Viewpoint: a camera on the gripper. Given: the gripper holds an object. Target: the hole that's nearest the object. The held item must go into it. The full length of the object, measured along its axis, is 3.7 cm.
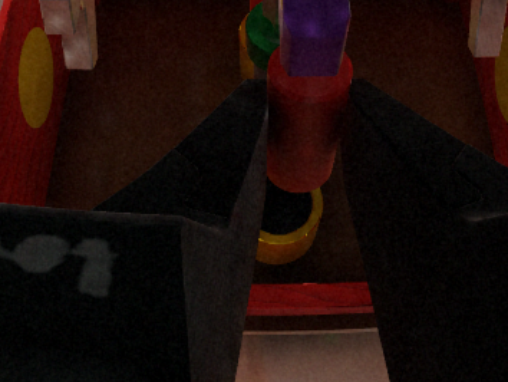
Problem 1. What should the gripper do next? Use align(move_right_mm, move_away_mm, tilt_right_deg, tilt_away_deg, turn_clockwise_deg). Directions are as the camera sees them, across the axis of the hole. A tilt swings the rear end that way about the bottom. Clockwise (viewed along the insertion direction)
align(-2.9, -2.5, 0, -6, 0)
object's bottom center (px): (298, 164)
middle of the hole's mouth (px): (279, 202)
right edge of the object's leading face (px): (332, 167)
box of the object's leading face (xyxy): [263, 135, 331, 194]
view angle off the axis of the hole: 21°
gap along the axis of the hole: 16.8 mm
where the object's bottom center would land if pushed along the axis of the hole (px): (293, 193)
